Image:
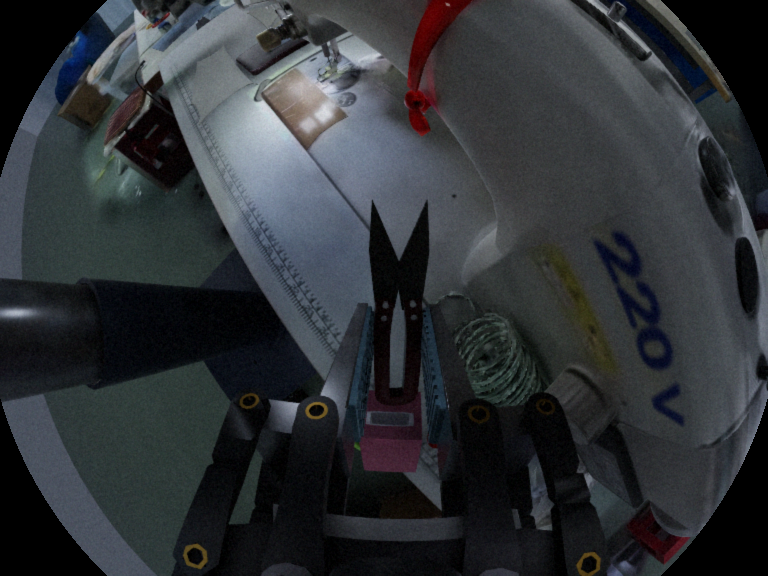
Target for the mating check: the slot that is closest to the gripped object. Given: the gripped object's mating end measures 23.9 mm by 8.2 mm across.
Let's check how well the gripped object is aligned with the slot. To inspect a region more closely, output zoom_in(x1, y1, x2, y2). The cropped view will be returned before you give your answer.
zoom_in(280, 270, 470, 460)
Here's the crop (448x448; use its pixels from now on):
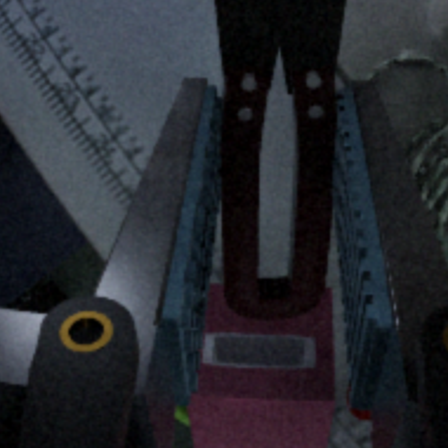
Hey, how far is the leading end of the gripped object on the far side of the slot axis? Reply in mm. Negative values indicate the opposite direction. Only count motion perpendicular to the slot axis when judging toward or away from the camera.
-0.1
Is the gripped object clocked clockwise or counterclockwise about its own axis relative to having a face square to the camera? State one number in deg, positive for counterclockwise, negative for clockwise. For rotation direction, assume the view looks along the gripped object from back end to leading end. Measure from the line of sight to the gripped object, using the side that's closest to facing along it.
6
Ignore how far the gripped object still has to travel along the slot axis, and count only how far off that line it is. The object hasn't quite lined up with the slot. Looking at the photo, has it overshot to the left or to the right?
It has overshot to the right.
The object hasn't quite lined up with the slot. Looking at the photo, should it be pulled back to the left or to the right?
It should be pulled back to the left.
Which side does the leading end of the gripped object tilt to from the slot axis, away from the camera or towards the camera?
towards
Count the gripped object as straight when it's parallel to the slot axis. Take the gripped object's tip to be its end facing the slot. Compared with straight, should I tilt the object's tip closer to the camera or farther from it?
Farther from the camera.
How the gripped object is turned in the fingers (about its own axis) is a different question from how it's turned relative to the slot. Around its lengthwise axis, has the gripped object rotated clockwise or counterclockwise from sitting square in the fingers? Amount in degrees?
6° counterclockwise
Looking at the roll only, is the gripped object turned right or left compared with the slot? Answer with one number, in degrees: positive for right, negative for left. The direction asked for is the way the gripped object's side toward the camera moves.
7
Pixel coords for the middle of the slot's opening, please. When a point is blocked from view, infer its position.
[259, 350]
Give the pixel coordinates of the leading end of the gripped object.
[272, 309]
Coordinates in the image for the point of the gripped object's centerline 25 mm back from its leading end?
[274, 236]
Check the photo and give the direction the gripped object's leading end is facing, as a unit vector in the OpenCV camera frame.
[0.00, 0.91, 0.42]
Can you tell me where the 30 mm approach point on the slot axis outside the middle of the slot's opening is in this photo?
[259, 283]
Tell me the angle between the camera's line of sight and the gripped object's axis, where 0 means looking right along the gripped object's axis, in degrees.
41
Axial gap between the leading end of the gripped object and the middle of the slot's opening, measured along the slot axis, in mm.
19.7 mm
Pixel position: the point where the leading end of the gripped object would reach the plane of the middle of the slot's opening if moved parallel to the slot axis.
[271, 351]
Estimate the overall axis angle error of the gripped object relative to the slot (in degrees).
4
